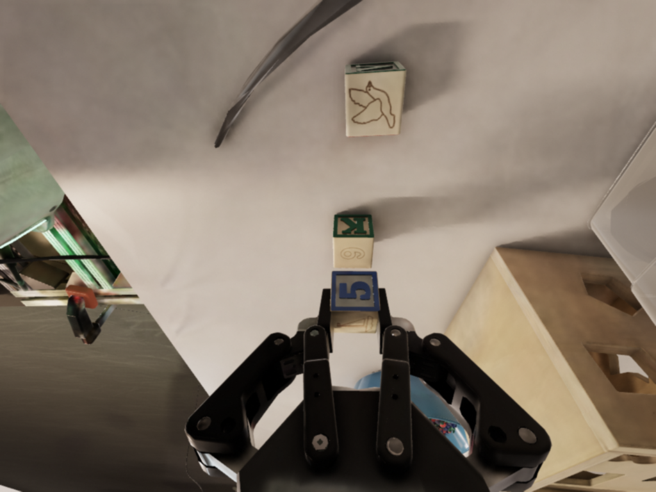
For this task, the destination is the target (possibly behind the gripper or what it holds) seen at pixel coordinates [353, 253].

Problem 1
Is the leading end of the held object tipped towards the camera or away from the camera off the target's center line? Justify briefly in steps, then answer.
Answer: Leading end at [353, 283]
20 mm back along its center line: [354, 309]
If it were straight, that would be at [354, 306]
The difference has a component of 3.5 px away from the camera
At about 0.99 px/mm, that's 3.5 / 0.99 = 3.5 mm
Its back end leans asin(3.5 / 20) = 10° that way, so its leading end points towards the camera
Answer: towards
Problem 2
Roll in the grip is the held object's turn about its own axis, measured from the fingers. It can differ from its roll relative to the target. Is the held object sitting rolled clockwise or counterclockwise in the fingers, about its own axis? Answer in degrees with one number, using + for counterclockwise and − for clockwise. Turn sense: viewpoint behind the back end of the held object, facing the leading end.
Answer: -2
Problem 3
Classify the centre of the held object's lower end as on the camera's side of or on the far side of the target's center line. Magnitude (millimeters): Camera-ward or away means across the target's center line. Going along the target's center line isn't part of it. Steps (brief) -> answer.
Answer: Leading end at [353, 283], target at [353, 253]
Gap along the axis ≈ 23.4 mm
Pushed straight on, it lands at [353, 260]
Its miss has a component of 7.1 px away from the camera
Scale that way ≈ 1.0 px/mm
Offset = 7.1 / 1.0 = 7.1 mm
Answer: far side, 7.1 mm
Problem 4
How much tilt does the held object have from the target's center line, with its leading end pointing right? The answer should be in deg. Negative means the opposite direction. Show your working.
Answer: Leading end at [353, 283]
20 mm back along its center line: [354, 309]
If it were straight, that would be at [354, 306]
The difference has a component of 0.0 px left
At about 1.56 px/mm, that's 0.0 / 1.56 = 0.0 mm
Its back end leans asin(0.0 / 20) = 0° that way
Answer: 0
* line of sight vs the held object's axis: 57°
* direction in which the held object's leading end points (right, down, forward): [0.04, -0.76, 0.65]
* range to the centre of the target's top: 21.3 cm
